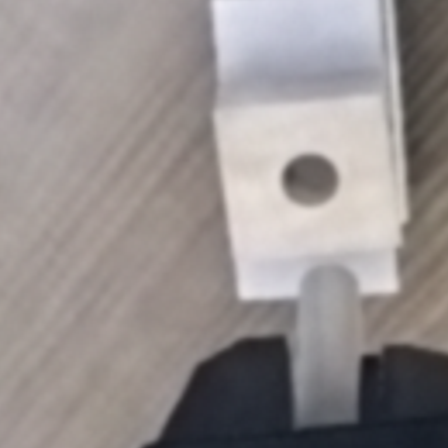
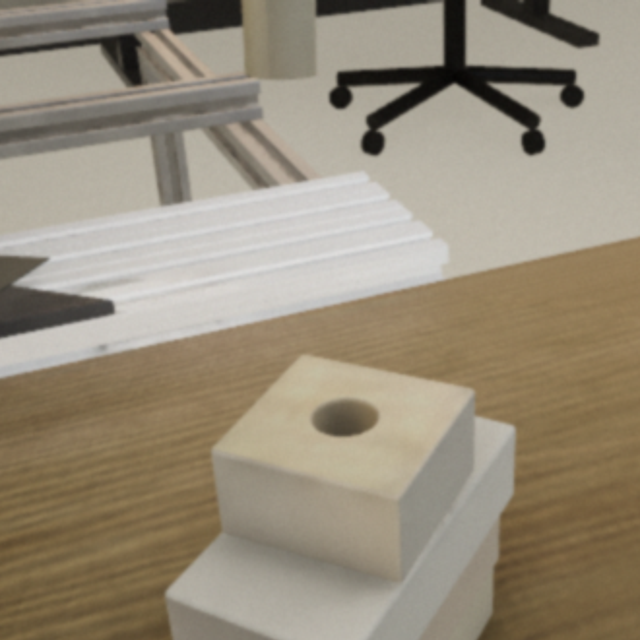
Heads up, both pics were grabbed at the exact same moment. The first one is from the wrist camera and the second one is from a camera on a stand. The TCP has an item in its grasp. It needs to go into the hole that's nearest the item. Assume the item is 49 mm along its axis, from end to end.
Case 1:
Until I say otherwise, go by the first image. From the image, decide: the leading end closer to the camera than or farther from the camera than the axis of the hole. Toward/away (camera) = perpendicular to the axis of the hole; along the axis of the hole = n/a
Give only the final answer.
Closer
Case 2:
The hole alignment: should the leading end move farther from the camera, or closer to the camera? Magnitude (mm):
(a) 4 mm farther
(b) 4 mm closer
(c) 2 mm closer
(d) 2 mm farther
a
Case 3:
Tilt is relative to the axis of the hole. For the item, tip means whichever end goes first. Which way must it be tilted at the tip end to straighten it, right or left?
right
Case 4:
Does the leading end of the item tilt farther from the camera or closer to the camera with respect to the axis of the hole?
Closer
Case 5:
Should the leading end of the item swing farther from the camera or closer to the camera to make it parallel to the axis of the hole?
Farther
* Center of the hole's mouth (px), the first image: (310, 180)
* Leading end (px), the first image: (329, 289)
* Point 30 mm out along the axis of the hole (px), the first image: (306, 252)
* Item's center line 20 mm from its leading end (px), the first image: (332, 372)
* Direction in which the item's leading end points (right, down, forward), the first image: [0.06, -0.41, 0.91]
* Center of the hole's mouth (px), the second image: (344, 416)
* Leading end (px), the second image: (281, 74)
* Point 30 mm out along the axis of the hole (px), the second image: (333, 228)
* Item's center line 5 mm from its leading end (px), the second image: (279, 31)
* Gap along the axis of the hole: 51 mm
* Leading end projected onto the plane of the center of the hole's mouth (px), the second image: (309, 422)
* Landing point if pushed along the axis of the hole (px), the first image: (331, 160)
